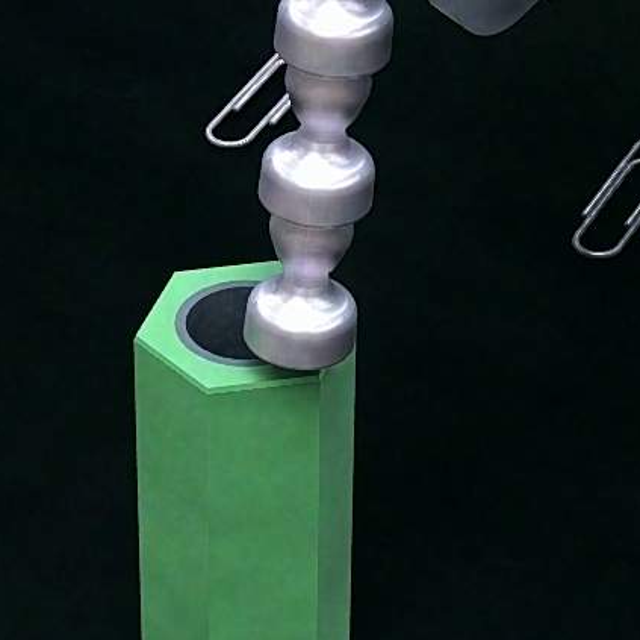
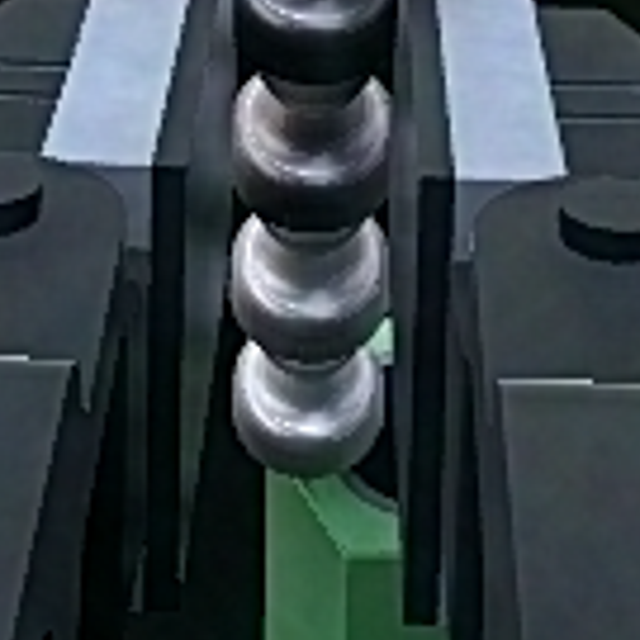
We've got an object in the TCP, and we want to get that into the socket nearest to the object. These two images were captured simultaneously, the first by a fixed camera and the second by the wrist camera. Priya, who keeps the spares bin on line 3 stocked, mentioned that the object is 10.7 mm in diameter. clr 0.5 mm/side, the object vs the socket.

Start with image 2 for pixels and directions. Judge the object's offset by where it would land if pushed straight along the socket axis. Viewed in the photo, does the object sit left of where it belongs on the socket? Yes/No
Yes
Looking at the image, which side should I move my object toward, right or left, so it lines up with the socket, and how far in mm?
Right, 8.0 mm
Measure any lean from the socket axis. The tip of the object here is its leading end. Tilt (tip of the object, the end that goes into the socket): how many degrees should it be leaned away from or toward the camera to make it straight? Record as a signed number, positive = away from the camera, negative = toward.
-7°
